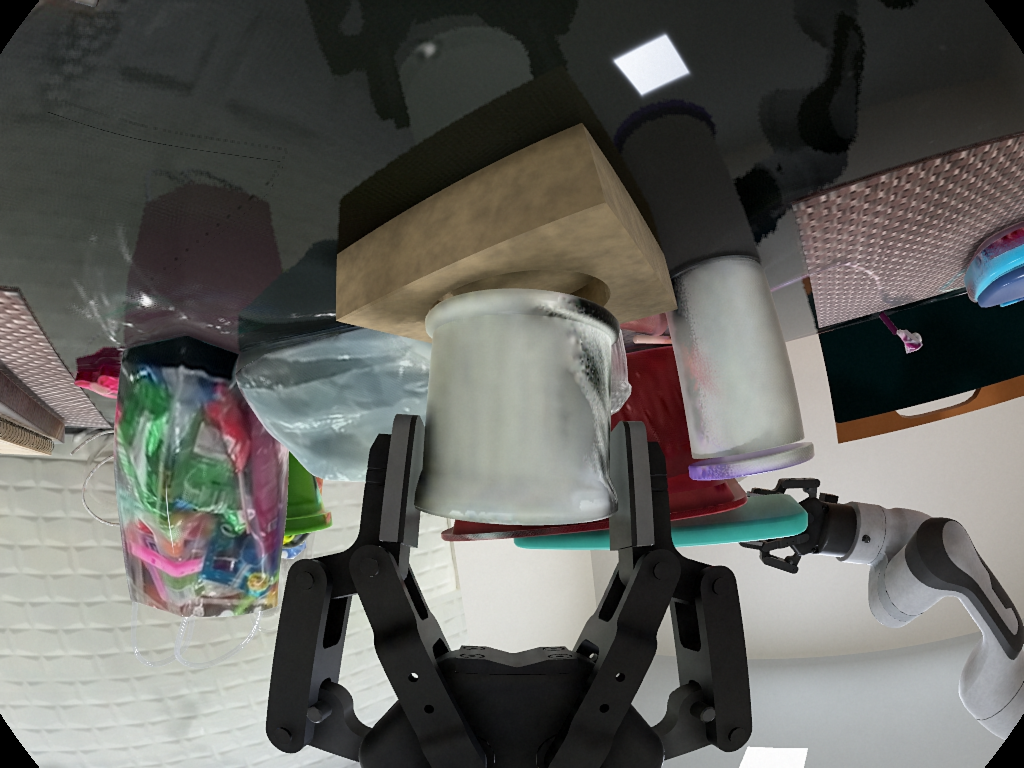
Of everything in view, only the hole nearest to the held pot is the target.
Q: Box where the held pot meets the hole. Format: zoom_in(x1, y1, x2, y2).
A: zoom_in(340, 170, 750, 580)
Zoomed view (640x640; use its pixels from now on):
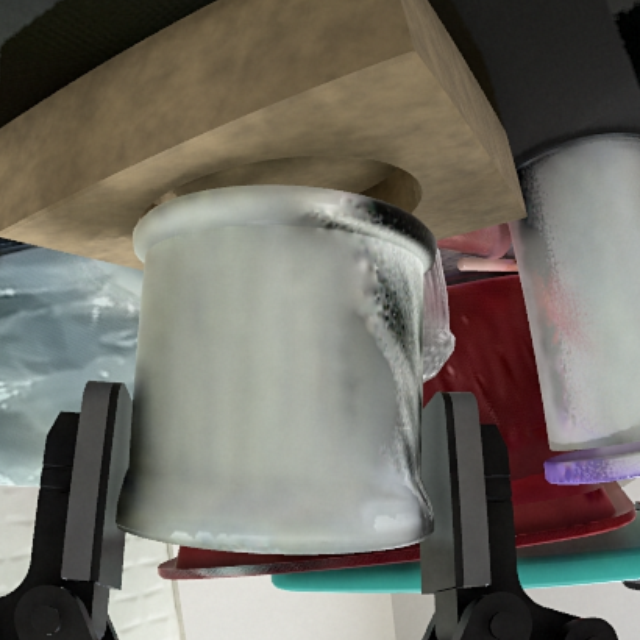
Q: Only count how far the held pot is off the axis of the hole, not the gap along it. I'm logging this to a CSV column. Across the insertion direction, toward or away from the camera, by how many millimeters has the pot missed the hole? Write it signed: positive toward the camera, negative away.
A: 7
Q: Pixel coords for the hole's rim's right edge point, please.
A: (420, 201)
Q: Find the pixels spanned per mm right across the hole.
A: 4.3
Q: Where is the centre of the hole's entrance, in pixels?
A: (280, 218)
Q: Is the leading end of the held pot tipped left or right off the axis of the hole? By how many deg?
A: Right, 10 degrees
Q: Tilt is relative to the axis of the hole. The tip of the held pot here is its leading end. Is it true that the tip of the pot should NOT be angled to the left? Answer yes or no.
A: no
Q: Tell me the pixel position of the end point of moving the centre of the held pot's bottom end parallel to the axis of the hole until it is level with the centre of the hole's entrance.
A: (280, 207)
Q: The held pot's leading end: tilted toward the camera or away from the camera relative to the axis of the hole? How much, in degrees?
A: 0 degrees
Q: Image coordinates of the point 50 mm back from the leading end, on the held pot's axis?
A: (274, 474)
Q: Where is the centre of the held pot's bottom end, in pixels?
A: (284, 239)
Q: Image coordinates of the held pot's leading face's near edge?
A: (276, 181)
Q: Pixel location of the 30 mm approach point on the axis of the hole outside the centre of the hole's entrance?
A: (298, 347)
